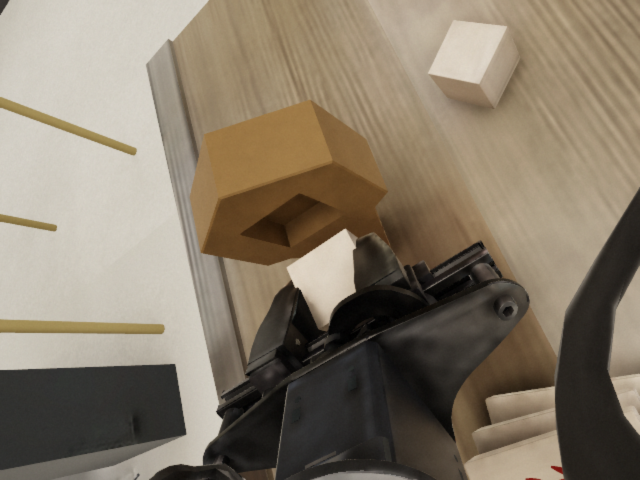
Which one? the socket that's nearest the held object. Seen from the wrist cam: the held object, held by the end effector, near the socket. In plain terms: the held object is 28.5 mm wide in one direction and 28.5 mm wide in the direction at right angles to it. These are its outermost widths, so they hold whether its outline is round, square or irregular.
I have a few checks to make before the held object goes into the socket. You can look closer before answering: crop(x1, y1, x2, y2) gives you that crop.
crop(200, 140, 440, 380)
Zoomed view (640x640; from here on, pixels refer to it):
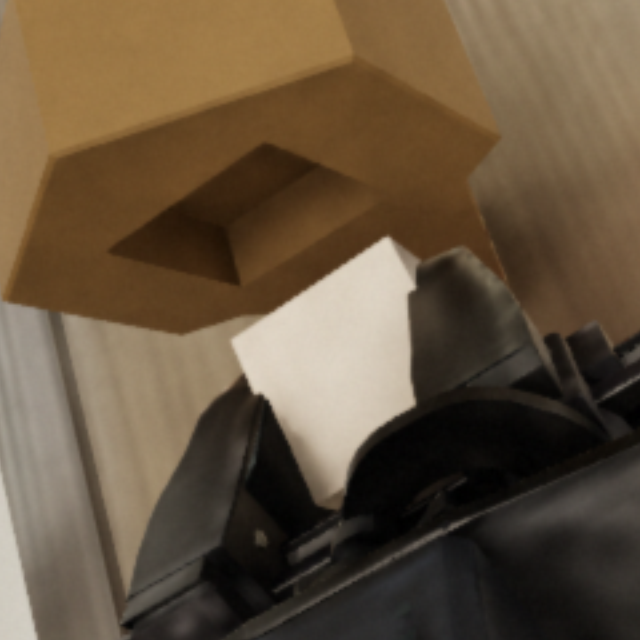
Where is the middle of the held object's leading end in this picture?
(347,311)
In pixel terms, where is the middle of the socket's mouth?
(252,222)
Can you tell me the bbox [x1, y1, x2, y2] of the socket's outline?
[103, 141, 392, 287]
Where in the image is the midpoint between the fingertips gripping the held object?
(382,369)
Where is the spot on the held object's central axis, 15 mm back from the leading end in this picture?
(388,393)
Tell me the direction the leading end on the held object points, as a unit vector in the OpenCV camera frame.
[-0.40, -0.80, 0.45]
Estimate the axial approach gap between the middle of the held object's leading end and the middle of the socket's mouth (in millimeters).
13.6 mm
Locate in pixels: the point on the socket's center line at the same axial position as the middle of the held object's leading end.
(276,302)
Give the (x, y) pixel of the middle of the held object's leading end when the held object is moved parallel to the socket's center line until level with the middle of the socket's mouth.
(322,236)
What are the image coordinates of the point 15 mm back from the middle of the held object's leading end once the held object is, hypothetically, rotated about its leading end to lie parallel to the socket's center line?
(376,400)
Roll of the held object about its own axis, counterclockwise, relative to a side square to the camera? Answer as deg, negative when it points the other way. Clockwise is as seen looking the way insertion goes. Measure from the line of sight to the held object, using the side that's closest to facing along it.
15
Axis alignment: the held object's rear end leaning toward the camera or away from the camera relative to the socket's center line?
Toward
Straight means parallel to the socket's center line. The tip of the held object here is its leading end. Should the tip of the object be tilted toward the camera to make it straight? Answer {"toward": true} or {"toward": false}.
{"toward": true}
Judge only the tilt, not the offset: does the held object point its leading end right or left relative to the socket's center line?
Left
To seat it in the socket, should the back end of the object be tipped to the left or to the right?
left
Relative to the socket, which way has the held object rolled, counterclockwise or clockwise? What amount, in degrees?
Clockwise, 11°
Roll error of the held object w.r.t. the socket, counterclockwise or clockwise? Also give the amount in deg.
Clockwise, 11°
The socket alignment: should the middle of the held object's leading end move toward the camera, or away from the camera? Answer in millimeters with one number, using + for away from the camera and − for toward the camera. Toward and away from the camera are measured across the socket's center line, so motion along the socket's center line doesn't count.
-12.2
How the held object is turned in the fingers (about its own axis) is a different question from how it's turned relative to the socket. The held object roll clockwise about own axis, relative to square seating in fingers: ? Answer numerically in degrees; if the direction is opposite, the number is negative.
0
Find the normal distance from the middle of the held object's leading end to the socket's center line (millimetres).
15.6 mm
